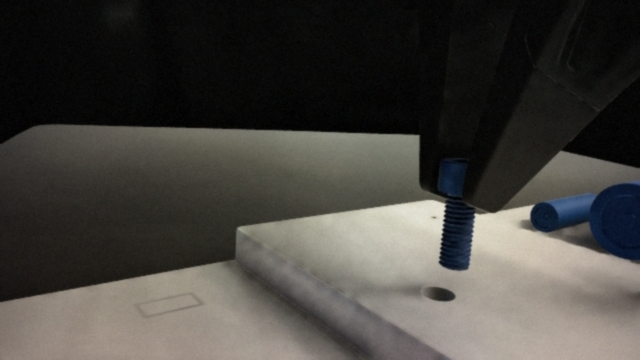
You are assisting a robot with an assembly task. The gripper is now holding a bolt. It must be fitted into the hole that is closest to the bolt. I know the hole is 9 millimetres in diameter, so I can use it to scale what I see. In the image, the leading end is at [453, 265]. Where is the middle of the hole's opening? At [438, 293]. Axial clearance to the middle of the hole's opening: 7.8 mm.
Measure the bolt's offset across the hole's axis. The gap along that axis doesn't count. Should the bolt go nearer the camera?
Yes

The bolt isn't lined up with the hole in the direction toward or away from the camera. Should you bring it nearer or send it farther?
Nearer

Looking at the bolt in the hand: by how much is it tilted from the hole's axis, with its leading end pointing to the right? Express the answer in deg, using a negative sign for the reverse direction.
1.0

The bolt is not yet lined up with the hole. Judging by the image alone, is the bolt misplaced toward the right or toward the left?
Toward the right

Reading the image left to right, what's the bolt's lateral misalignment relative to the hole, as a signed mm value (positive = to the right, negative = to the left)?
+3.1 mm

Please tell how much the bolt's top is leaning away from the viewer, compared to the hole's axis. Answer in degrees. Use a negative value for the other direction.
0.7
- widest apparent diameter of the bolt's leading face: 31 px
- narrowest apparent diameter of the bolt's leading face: 10 px
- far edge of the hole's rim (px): [439, 287]
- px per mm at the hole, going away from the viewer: 1.5
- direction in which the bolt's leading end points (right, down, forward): [-0.05, 0.98, 0.19]
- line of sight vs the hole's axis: 66.9 degrees
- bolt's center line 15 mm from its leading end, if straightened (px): [460, 212]
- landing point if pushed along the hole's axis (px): [450, 292]
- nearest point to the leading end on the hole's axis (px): [441, 266]
